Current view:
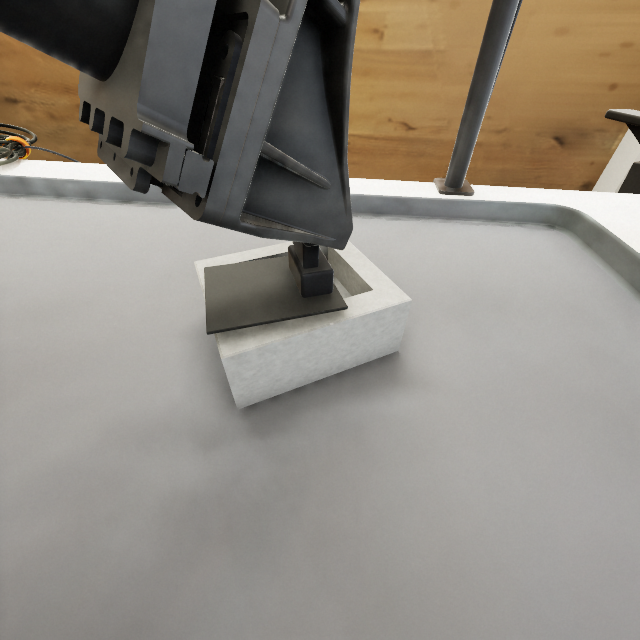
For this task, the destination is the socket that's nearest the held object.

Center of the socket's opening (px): [296, 276]
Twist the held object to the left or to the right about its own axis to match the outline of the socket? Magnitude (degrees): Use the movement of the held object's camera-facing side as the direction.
8° right
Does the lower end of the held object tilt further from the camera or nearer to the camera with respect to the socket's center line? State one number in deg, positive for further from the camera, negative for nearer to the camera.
-1
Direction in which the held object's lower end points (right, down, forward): [-0.02, 0.75, 0.66]
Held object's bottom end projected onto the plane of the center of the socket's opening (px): [271, 292]
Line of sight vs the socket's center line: 56°
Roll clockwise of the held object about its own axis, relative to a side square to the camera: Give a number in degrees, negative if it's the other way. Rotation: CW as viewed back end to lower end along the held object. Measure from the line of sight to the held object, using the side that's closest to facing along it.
-7
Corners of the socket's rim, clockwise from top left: [226, 264], [328, 242], [373, 290], [252, 324]
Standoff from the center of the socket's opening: 3.2 mm
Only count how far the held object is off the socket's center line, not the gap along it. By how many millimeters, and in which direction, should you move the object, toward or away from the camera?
14.0 mm away from the camera
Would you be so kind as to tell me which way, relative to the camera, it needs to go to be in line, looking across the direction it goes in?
Away from the camera
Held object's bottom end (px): [270, 288]
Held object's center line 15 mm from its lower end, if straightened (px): [267, 265]
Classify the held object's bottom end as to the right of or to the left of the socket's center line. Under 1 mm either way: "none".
Left
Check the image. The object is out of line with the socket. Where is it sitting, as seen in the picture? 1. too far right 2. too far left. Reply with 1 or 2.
2
